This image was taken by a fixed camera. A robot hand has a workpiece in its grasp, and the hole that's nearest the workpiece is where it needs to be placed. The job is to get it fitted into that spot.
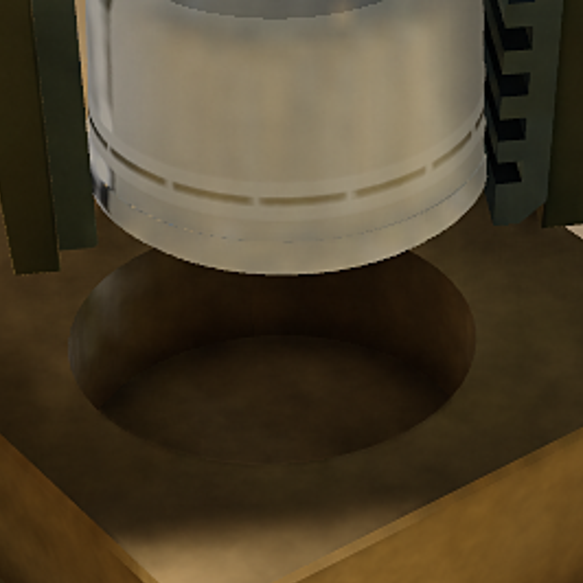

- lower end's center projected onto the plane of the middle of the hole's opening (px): [292, 292]
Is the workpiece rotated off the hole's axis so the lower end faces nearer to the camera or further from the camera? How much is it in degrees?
nearer, 0.3°
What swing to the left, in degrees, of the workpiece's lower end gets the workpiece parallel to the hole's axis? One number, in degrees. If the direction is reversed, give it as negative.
-0.2
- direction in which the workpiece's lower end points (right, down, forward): [0.02, 0.72, 0.69]
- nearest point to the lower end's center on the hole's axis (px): [267, 209]
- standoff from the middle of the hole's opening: 11.9 mm
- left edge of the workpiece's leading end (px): [85, 173]
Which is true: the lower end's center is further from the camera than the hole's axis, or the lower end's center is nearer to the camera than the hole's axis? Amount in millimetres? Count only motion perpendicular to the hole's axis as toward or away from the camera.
further, 6.0 mm
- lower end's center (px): [288, 167]
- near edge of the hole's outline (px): [275, 464]
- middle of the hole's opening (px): [272, 336]
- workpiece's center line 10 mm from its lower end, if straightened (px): [285, 53]
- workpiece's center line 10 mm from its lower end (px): [285, 52]
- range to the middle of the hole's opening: 20.4 cm
